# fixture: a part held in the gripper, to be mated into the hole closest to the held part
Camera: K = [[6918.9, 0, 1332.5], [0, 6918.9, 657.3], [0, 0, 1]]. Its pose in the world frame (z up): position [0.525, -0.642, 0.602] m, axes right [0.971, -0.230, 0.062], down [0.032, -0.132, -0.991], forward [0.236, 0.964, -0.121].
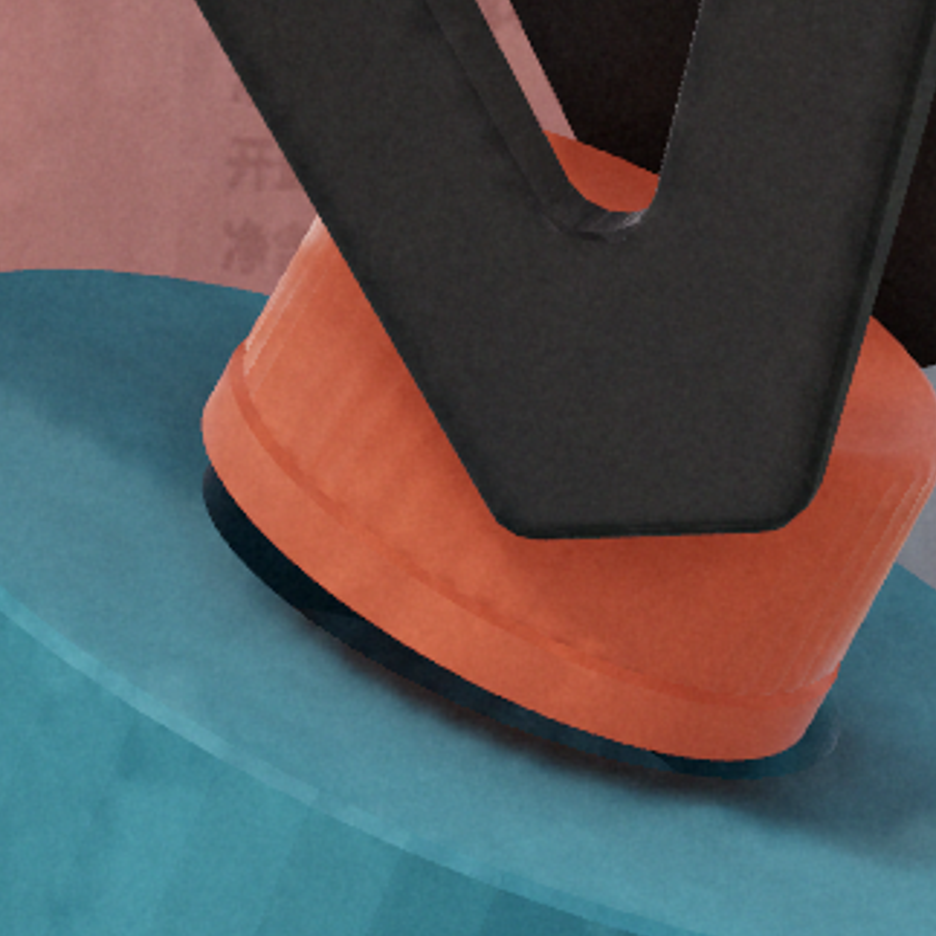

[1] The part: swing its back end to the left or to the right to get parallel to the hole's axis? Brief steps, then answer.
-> Leading end at x=510, y=562
10 mm back along its center line: x=605, y=392
If it were straight, that would be at x=589, y=383
The difference has a component of 18.5 px to the right
At about 20.85 px/mm, that's 18.5 / 20.85 = 0.9 mm
Its back end leans asin(0.9 / 10) = 5° that way, so its leading end points to the left
Final answer: left
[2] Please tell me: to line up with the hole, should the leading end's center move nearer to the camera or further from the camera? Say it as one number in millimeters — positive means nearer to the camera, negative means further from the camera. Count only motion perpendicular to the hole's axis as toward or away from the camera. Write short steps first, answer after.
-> Leading end at x=510, y=562, hole at x=524, y=602
Gap along the axis ≈ 3.7 mm
Pushed straight in, it lands at x=482, y=627
Its miss has a component of 40.4 px nearer to the camera
Scale that way ≈ 6.86 px/mm
Offset = 40.4 / 6.86 = 5.9 mm
Final answer: -5.9
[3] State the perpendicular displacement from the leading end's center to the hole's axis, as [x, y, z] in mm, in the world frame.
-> [2.7, 5.4, 0.7]
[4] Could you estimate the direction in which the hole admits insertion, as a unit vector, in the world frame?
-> [-0.30, 0.27, -0.91]
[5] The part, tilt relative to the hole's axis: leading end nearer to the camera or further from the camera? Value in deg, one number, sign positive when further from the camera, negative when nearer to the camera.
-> 1
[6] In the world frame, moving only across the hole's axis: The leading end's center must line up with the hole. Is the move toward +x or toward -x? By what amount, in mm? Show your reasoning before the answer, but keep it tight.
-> Move to the right ≈ 1.4 mm, along [0.92, -0.15, -0.35]
Move further from the camera ≈ 5.9 mm, along [0.23, 0.95, 0.20]
x: 1.4 × 0.92 + 5.9 × 0.23 = 2.6 mm
Final answer: 2.6 mm +x
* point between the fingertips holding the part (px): x=749, y=450
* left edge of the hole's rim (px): x=207, y=465
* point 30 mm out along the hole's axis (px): x=759, y=67
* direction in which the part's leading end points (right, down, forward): [-0.49, 0.82, 0.30]
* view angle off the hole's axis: 70 degrees
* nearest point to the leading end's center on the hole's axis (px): x=552, y=538
